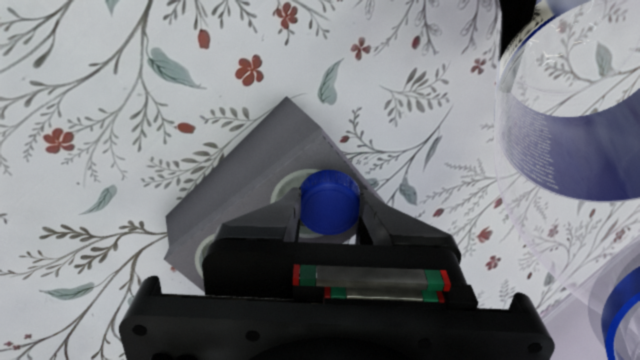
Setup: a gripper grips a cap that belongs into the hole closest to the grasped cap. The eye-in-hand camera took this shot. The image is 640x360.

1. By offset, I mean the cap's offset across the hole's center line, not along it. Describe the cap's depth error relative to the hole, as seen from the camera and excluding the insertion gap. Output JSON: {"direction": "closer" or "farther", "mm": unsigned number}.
{"direction": "closer", "mm": 4.6}

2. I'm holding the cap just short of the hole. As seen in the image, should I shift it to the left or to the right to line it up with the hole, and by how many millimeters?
To the left, 10.0 mm

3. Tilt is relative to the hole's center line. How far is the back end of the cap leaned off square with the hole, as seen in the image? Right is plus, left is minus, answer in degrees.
-5°

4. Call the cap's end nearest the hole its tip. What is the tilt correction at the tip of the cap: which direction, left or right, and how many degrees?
Left, 5°

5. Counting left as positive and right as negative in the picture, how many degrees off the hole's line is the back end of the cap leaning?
5°

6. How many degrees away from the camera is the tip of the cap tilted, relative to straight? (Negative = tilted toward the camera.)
-4°
